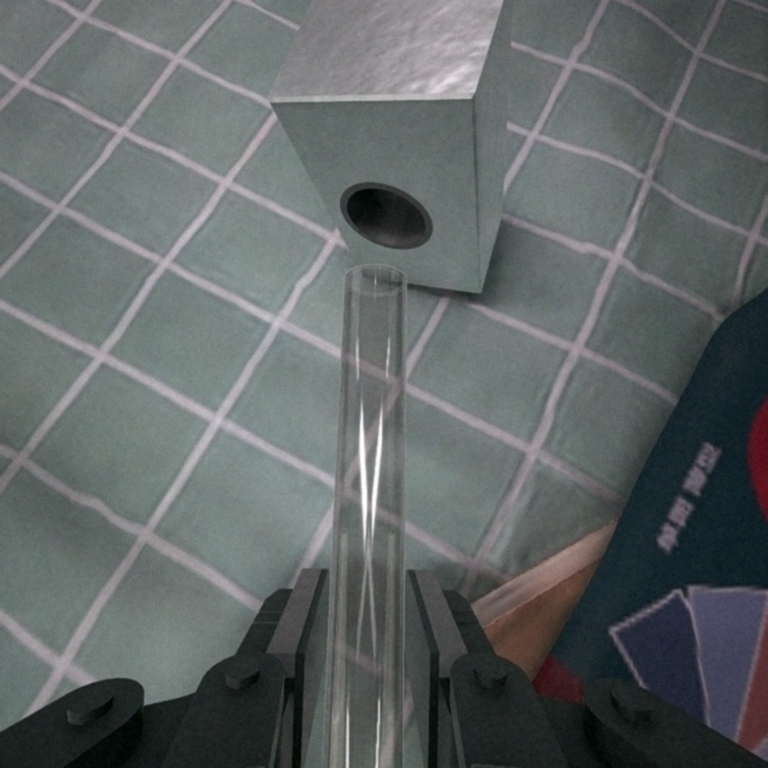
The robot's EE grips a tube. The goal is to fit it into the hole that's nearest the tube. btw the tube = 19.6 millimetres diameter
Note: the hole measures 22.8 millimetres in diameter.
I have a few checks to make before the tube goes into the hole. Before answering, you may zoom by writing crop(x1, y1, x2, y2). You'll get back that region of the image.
crop(60, 20, 530, 490)
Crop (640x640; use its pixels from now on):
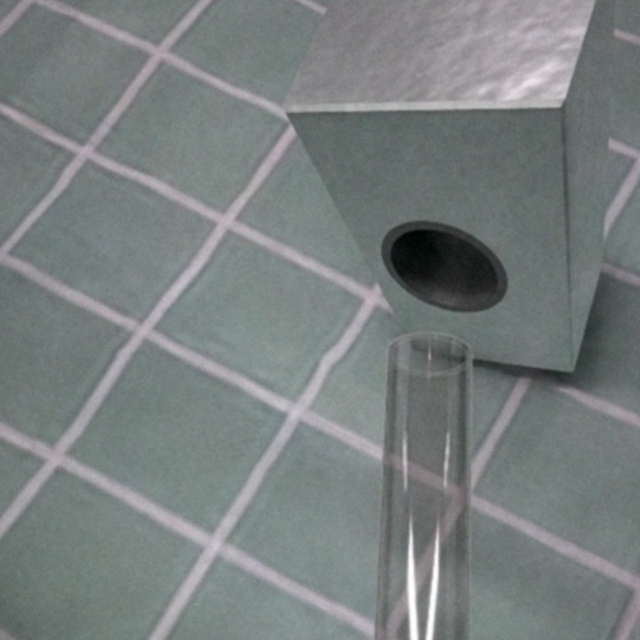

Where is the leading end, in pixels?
[429, 353]

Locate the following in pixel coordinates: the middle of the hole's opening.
[443, 271]

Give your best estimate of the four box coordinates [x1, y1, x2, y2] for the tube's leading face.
[385, 330, 473, 373]

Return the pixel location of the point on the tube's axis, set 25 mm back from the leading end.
[426, 461]

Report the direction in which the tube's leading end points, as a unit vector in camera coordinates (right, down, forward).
[0.02, -0.97, 0.22]

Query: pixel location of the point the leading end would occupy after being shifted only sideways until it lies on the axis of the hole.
[426, 321]

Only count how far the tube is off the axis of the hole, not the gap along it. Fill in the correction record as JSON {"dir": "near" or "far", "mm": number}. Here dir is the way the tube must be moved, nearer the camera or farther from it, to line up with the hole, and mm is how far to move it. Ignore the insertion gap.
{"dir": "near", "mm": 12.6}

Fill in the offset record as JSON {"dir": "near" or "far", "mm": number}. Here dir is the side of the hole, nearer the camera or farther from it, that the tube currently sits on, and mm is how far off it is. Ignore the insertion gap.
{"dir": "far", "mm": 12.6}

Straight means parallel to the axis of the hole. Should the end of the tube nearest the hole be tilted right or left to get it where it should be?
right
